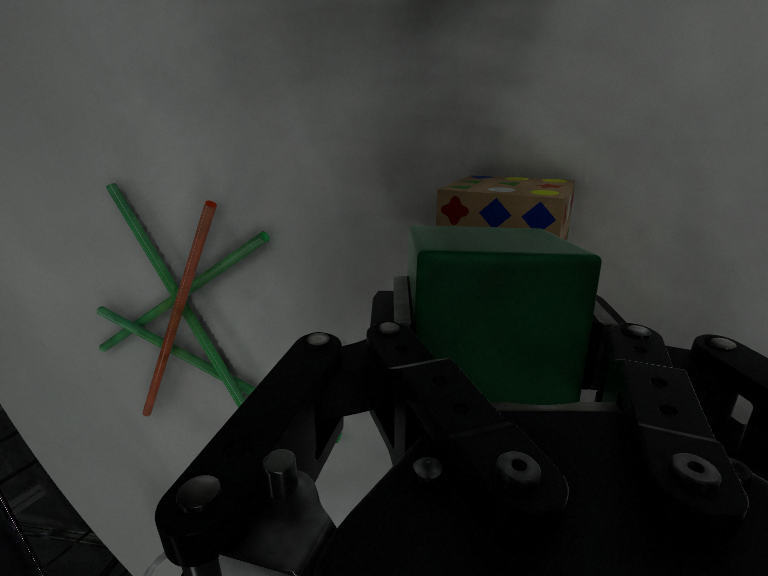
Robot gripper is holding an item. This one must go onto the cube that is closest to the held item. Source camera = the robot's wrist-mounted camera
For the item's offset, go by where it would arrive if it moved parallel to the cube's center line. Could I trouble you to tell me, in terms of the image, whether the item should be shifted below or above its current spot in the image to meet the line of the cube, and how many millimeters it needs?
Above, 5.5 mm
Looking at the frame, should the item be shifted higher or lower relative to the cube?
Higher
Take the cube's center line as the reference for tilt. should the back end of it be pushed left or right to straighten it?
left
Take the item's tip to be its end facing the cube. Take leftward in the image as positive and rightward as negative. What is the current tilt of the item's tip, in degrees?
25°
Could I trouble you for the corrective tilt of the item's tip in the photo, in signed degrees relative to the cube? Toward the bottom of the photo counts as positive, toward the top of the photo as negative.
-5°
